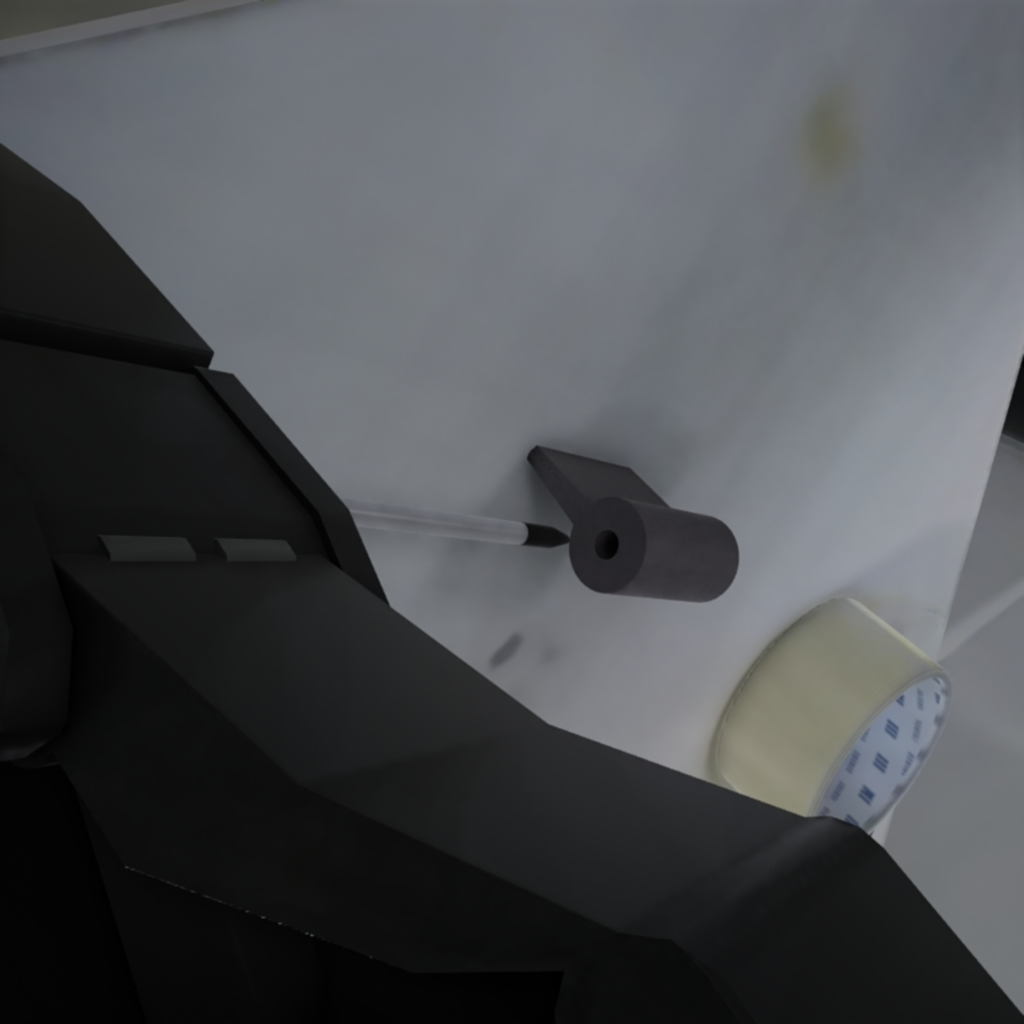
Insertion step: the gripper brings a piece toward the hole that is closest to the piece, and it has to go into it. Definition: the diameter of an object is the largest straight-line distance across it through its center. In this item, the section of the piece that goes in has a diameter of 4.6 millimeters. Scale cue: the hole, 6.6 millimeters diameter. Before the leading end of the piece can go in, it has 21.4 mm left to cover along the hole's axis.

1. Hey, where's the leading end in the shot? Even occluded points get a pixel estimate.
(567, 539)

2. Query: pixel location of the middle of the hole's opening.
(606, 544)

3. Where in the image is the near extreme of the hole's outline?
(618, 546)

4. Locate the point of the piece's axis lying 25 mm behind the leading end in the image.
(484, 528)

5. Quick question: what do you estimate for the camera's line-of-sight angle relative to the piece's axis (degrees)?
38.3

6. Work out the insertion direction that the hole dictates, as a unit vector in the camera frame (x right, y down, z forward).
[0.66, 0.11, 0.74]

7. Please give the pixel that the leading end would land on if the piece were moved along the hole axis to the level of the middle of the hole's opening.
(628, 548)

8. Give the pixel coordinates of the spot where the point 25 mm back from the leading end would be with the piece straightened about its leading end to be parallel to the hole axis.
(483, 527)

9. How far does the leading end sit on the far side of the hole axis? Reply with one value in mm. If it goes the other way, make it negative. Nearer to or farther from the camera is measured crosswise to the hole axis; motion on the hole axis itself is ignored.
-6

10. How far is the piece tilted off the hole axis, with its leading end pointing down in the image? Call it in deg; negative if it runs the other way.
-0.6
